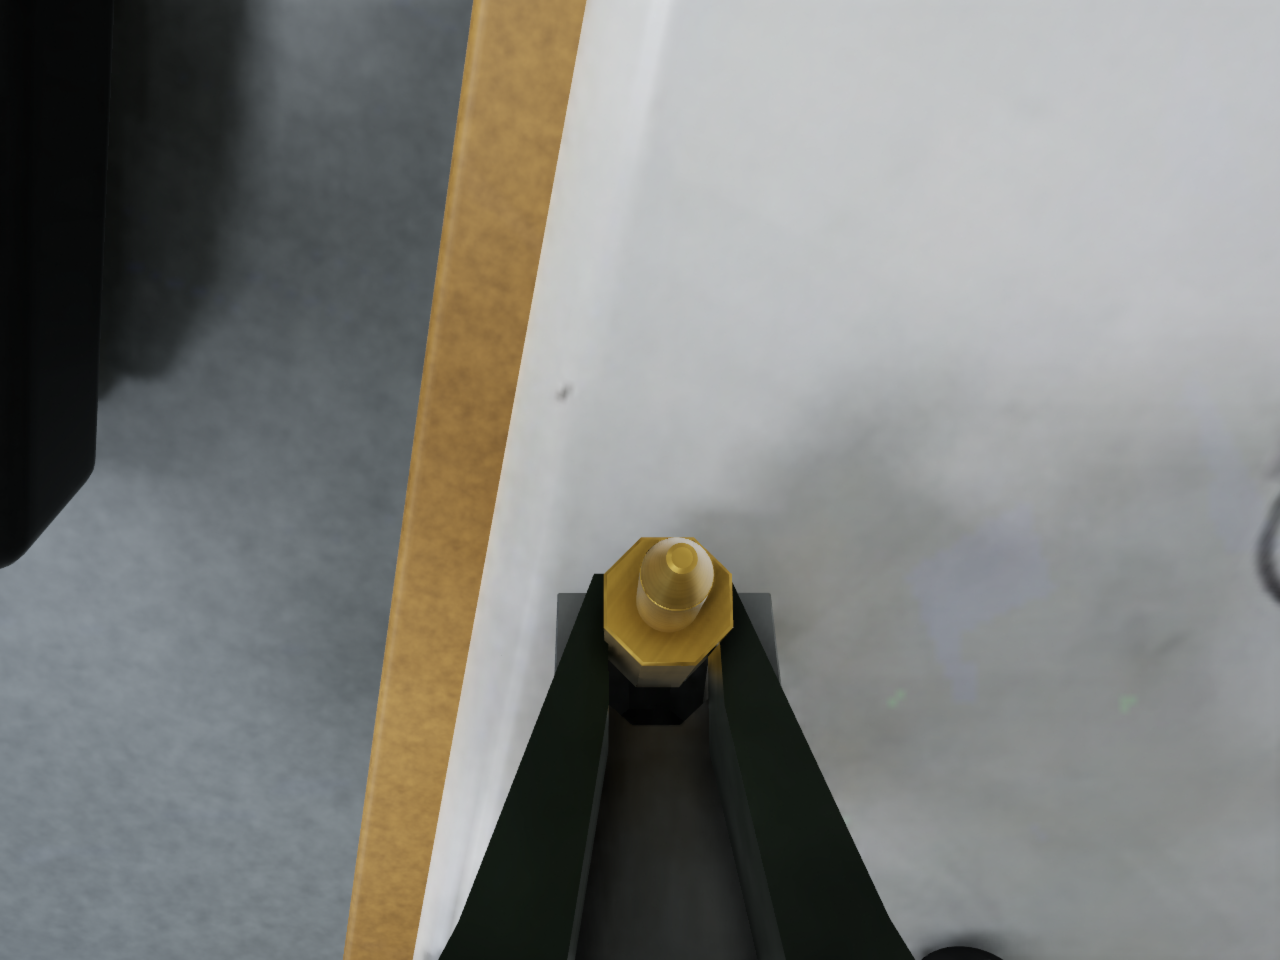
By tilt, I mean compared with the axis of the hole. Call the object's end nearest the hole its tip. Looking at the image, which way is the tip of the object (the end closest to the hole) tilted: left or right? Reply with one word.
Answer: left

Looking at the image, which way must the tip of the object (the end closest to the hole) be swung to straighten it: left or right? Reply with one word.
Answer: right

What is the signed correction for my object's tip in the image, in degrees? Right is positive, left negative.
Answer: 2°

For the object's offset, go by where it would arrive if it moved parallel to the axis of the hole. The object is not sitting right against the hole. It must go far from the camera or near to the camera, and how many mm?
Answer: Near to the camera, by 2.9 mm.

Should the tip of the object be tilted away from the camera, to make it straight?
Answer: No

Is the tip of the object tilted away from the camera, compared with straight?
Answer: Yes
